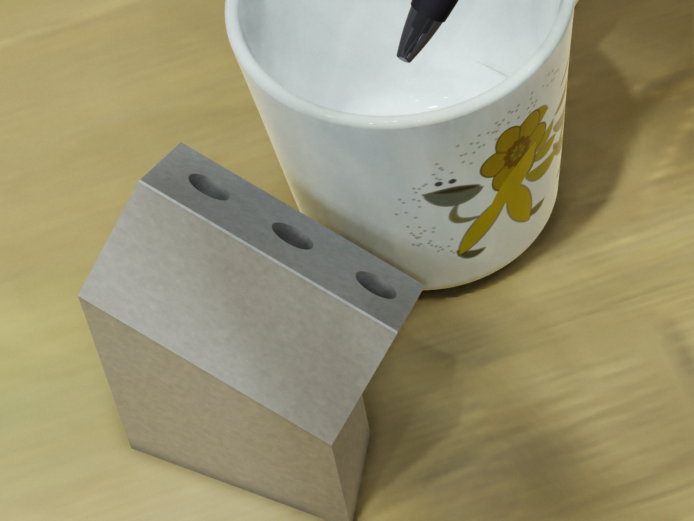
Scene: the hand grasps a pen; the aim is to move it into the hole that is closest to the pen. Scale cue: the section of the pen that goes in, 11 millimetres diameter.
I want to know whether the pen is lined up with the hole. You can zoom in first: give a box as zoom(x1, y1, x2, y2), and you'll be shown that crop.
zoom(150, 0, 520, 370)
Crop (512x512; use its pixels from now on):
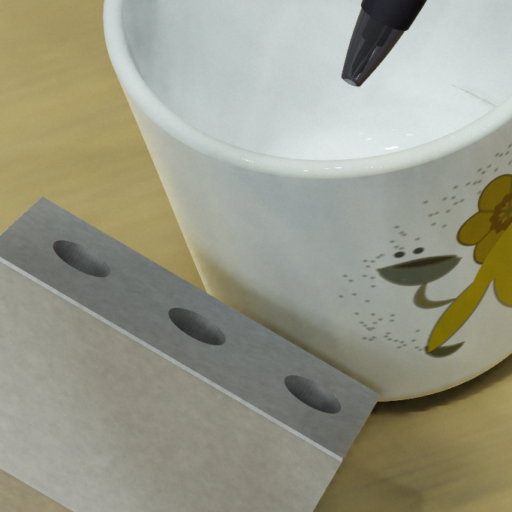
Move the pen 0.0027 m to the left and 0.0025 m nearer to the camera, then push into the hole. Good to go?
Yes. It's already straight, so go ahead.
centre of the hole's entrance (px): x=197, y=326
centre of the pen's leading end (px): x=350, y=82
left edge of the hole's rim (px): x=169, y=310
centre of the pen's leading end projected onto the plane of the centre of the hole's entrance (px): x=211, y=329
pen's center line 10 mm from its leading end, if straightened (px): x=376, y=36
